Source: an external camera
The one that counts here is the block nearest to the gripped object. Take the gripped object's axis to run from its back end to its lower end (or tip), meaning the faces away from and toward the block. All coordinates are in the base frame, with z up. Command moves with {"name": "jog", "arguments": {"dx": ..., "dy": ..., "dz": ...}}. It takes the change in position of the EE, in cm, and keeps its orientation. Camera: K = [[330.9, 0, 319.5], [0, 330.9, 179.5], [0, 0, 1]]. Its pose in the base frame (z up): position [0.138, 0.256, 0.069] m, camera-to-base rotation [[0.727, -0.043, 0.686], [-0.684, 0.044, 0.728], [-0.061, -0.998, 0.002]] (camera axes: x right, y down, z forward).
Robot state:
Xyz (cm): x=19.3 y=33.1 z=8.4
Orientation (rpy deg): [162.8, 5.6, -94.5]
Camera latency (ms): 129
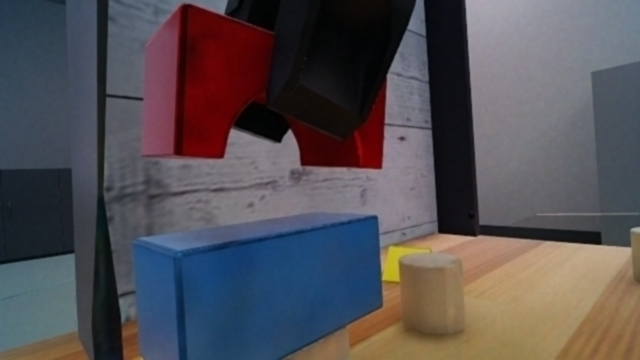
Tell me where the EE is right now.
x=19.3 y=33.1 z=8.4
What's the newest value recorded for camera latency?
129 ms
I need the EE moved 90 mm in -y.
{"name": "jog", "arguments": {"dx": 0.0, "dy": -9.0, "dz": 0.0}}
